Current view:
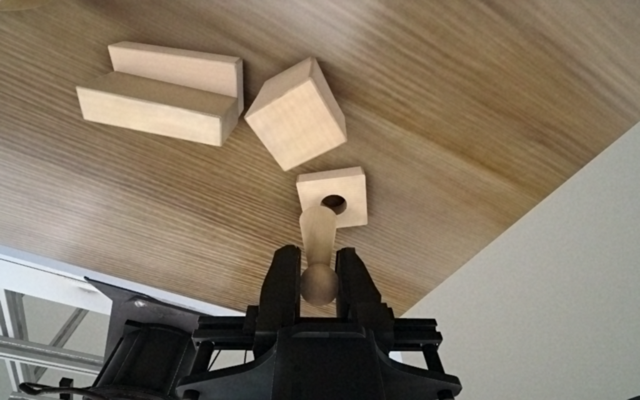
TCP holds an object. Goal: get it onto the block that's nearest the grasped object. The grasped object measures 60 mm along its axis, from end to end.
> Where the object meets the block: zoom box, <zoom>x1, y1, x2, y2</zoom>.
<zoom>260, 120, 450, 310</zoom>
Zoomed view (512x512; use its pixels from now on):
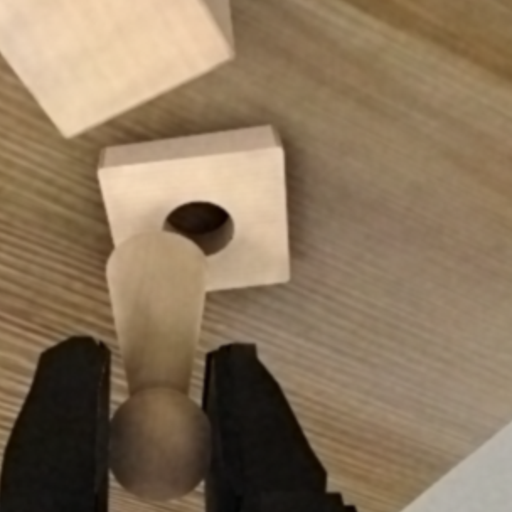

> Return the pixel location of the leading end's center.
(157, 270)

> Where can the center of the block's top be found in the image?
(199, 228)

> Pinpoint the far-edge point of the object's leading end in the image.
(159, 308)

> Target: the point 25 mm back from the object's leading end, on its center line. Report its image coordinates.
(158, 346)

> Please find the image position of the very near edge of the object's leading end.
(155, 230)

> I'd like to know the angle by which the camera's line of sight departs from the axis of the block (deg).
38°

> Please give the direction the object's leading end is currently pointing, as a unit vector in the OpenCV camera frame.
[-0.01, -0.59, 0.81]

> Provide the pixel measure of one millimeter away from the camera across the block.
3.1

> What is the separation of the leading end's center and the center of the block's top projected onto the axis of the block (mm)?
16.3 mm

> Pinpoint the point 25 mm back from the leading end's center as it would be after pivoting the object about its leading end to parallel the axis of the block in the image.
(156, 347)

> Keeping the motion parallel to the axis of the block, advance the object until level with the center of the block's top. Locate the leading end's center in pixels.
(158, 229)

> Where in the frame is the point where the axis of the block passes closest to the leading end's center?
(201, 270)

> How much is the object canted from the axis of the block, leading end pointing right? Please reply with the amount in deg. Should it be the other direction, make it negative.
-1

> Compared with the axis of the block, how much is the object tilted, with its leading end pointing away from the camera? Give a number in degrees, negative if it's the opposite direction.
0
